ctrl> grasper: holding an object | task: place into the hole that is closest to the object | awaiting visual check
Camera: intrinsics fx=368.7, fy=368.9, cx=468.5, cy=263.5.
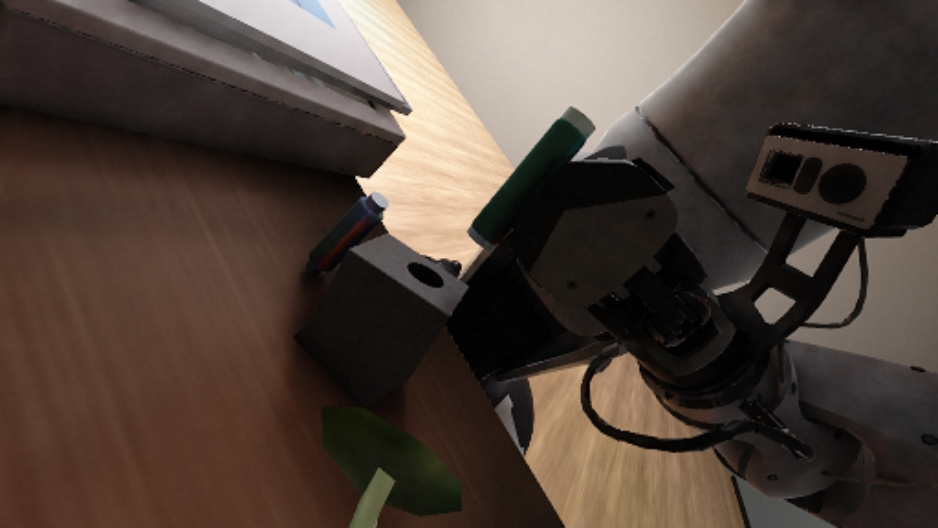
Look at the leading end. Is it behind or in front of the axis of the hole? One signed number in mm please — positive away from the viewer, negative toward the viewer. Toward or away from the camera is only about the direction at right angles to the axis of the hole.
3
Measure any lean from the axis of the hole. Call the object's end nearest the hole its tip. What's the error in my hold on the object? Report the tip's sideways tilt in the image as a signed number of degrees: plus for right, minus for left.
-8°
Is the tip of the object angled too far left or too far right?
Too far left
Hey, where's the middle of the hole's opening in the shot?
(426, 274)
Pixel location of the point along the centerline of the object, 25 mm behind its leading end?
(514, 198)
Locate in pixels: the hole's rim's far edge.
(430, 268)
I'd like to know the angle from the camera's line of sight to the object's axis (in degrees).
79
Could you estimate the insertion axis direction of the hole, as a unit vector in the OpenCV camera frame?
[-0.51, 0.80, 0.32]
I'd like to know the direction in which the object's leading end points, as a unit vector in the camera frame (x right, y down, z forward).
[-0.63, 0.73, 0.26]
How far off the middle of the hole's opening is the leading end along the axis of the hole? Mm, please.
27 mm
